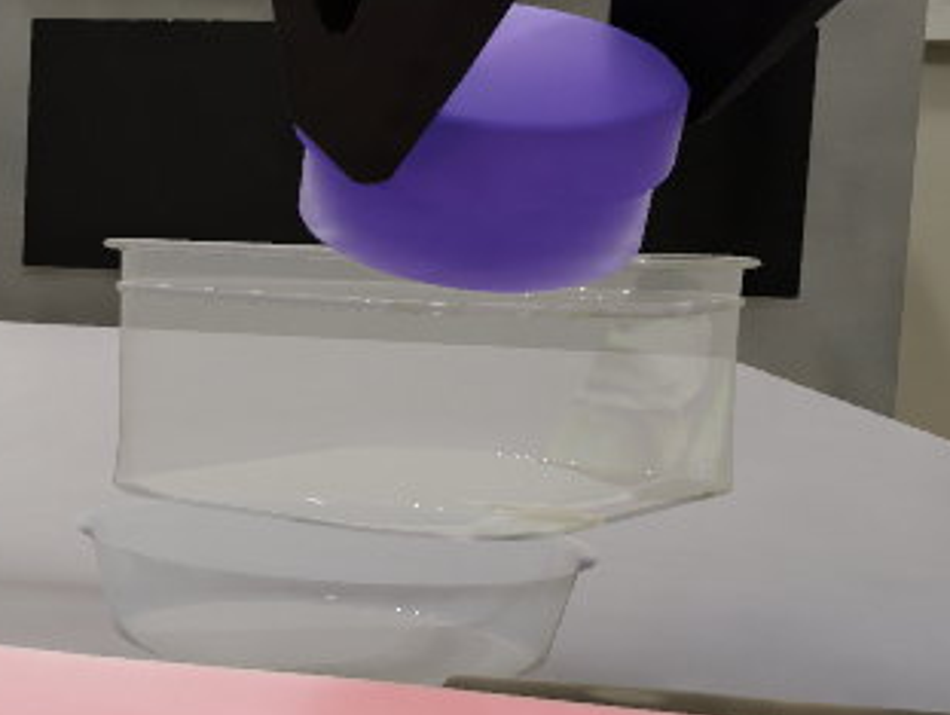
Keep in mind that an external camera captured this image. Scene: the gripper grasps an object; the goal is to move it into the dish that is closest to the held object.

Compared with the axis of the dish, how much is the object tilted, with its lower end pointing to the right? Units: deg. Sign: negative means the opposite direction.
-5

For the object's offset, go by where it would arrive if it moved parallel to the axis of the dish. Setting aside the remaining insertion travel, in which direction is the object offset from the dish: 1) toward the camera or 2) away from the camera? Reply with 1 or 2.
1

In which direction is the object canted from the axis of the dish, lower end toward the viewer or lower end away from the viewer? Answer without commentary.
away

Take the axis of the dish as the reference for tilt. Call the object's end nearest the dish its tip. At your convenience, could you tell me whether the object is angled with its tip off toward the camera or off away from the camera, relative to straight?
Away
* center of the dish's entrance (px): (330, 535)
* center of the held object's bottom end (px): (467, 216)
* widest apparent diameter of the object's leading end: 344 px
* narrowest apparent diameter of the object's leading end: 135 px
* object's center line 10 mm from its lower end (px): (481, 132)
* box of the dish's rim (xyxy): [89, 498, 583, 584]
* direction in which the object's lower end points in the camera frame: [-0.02, 0.86, 0.50]
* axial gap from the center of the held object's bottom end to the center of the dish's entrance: 37.6 mm
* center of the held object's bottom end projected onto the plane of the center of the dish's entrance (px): (447, 549)
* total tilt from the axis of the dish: 25°
